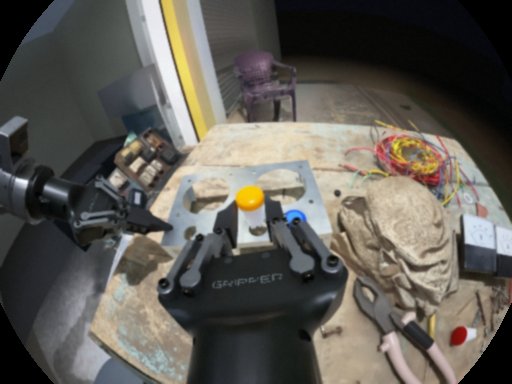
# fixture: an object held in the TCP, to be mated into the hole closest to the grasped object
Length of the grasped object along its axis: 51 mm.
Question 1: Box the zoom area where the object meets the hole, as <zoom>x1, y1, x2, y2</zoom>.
<zoom>210, 170, 310, 270</zoom>
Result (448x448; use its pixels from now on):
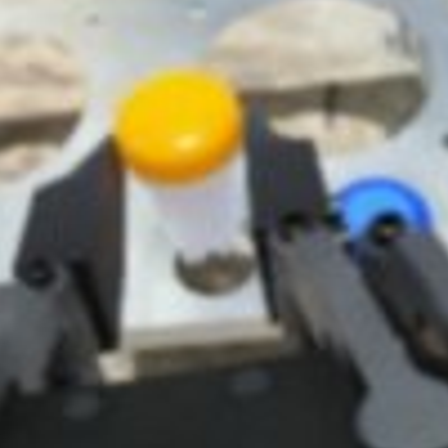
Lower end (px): [209, 243]
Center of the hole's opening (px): [215, 260]
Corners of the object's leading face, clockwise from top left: [178, 233], [229, 219], [241, 253], [187, 268]
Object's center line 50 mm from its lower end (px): [173, 106]
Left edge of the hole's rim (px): [173, 269]
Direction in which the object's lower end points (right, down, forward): [0.15, 0.70, 0.70]
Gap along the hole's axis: 2.9 mm
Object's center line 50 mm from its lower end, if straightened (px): [178, 105]
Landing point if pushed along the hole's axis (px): [210, 250]

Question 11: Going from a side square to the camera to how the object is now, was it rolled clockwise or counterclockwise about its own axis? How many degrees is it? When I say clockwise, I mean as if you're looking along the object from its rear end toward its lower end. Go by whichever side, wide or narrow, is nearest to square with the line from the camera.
Counterclockwise, 1 degree

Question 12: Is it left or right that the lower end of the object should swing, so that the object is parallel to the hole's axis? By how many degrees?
Left, 1 degree

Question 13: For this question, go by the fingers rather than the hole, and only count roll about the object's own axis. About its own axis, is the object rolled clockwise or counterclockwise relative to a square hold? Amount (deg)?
Counterclockwise, 8 degrees
